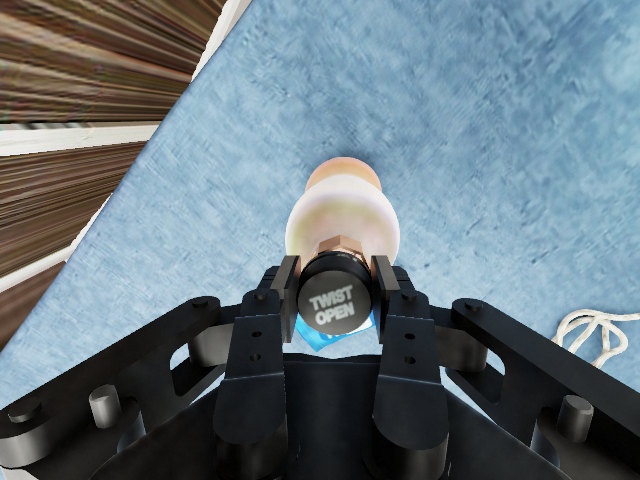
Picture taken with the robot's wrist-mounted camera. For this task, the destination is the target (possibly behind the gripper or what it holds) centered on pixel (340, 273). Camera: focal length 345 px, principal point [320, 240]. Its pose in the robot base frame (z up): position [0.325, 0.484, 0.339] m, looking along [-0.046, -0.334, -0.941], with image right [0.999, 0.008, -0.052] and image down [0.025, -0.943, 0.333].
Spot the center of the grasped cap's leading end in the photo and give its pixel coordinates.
[335, 285]

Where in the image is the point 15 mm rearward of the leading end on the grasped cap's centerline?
[335, 301]

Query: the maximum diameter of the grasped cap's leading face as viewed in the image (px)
74 px

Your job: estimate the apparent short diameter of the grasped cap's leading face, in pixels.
66 px

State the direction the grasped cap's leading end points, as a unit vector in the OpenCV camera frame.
[0.06, -0.32, 0.95]

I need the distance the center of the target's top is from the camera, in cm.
15.5 cm

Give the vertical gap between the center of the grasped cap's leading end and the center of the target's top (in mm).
2 mm

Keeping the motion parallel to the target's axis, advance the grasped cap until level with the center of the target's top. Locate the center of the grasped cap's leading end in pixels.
[335, 283]

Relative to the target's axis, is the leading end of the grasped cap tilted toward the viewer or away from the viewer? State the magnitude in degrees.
away, 1 degree

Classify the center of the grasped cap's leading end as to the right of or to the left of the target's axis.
left

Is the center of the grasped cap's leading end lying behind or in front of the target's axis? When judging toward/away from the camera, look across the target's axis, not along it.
behind

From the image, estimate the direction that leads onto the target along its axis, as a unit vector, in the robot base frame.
[0.00, 0.00, -1.00]

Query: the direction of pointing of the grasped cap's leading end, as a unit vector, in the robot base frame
[0.00, -0.01, -1.00]

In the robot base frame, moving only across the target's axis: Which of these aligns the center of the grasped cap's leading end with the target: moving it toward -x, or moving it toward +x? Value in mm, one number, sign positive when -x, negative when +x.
-2

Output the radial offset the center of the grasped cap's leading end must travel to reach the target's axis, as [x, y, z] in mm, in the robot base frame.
[2.0, 4.9, 0.0]

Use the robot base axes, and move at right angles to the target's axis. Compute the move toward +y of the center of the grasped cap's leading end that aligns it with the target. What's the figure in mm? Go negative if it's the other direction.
5
